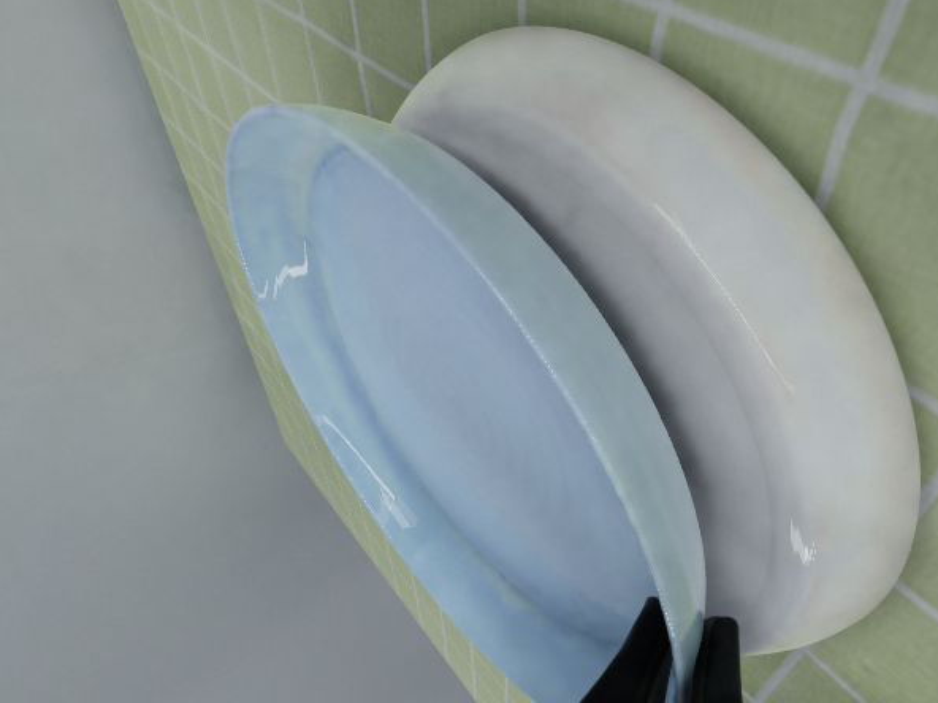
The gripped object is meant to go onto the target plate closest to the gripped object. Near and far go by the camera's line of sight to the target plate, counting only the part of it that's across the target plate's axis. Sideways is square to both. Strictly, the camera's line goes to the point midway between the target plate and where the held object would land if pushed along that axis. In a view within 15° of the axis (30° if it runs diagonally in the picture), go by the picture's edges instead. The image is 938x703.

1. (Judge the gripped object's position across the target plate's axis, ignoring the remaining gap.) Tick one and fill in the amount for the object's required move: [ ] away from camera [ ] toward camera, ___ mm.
Toward camera, 12 mm
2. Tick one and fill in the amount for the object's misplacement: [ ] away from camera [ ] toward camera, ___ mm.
Away from camera, 12 mm
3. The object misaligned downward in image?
No
